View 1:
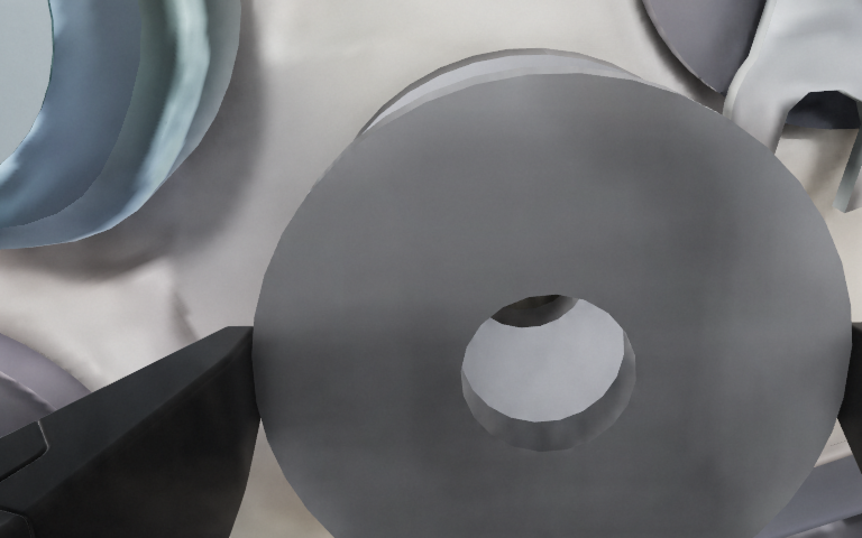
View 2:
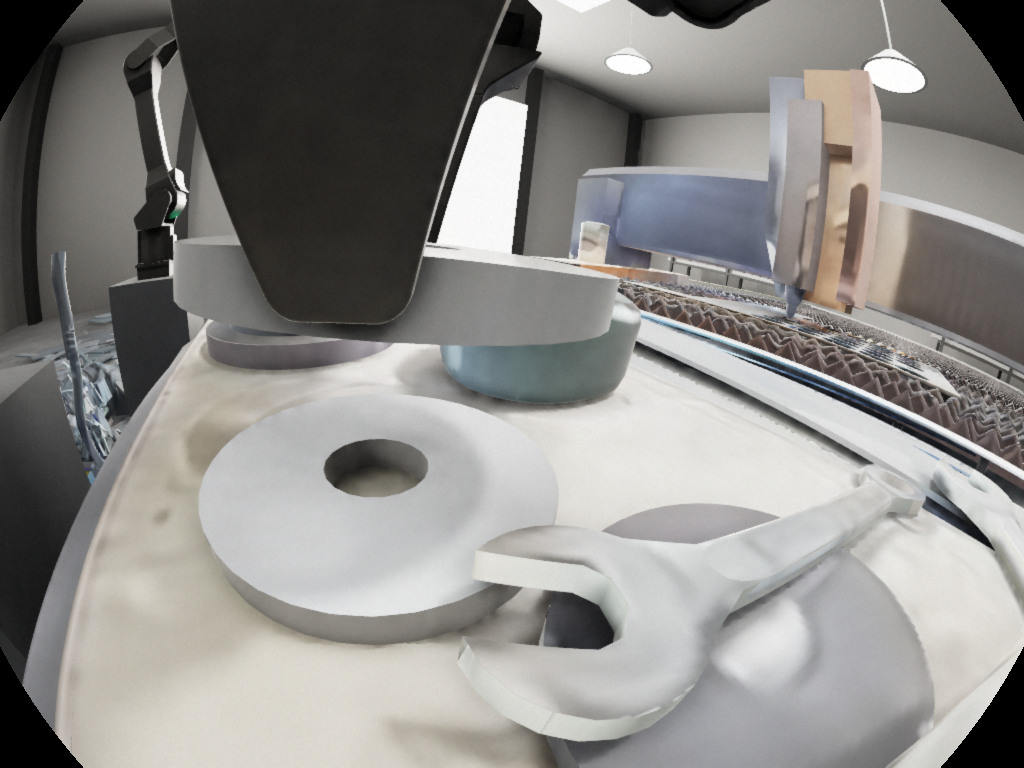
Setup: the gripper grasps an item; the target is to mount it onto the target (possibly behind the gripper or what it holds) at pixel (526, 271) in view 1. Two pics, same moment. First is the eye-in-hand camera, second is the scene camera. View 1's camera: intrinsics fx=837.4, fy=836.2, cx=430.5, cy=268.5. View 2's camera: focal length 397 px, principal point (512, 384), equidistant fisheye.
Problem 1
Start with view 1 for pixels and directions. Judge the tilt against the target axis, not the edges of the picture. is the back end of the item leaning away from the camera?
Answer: no
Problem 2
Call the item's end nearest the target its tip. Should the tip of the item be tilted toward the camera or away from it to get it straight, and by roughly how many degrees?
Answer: Toward the camera, 3°
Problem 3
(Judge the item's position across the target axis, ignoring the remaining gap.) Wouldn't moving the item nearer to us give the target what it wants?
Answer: No
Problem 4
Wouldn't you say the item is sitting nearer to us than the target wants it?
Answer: Yes
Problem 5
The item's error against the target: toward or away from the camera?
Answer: Toward
